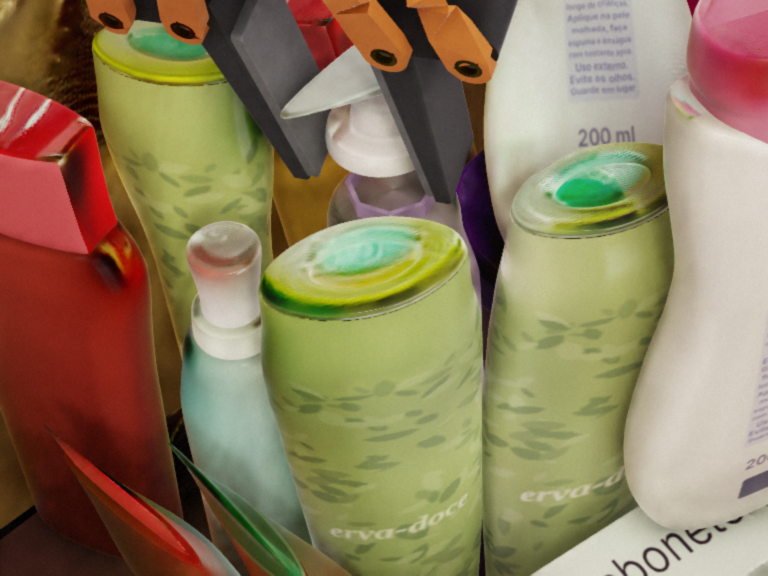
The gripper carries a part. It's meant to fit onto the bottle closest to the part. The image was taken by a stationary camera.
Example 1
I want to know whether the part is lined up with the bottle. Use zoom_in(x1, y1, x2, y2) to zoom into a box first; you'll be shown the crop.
zoom_in(240, 50, 490, 300)
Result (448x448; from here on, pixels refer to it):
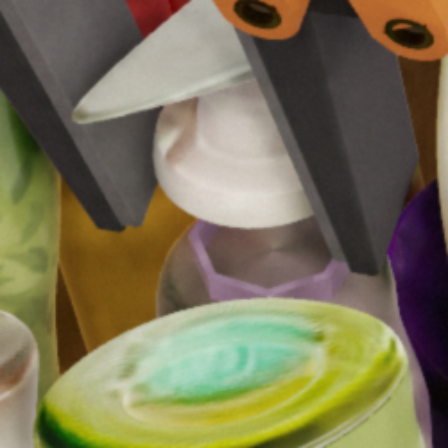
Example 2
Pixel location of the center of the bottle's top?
(273, 234)
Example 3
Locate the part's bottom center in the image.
(257, 161)
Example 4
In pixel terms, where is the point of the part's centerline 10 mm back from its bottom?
(253, 110)
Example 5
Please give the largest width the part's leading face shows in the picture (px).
206
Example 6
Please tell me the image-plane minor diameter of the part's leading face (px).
138
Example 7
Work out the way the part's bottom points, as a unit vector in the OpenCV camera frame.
[0.07, 0.67, 0.74]
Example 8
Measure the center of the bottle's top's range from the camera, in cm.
38.0 cm
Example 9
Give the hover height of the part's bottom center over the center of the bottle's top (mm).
17.0
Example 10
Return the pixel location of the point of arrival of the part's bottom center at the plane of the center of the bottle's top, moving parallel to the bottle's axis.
(267, 240)
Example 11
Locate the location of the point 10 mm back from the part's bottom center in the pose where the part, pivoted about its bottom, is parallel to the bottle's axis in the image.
(251, 112)
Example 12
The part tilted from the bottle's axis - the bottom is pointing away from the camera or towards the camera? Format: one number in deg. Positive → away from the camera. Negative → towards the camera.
-2
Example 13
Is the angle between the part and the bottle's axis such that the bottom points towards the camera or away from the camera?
Towards
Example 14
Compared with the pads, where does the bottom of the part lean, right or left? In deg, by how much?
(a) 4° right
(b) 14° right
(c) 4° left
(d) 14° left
c
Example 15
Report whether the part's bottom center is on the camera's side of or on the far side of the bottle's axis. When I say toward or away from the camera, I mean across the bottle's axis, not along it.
Camera's side
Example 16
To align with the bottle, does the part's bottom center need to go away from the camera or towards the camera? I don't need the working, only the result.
Away
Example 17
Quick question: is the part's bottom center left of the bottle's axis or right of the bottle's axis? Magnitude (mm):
1.1 mm left
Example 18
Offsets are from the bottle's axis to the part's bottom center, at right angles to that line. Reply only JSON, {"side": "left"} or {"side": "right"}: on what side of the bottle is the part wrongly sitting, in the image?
{"side": "left"}
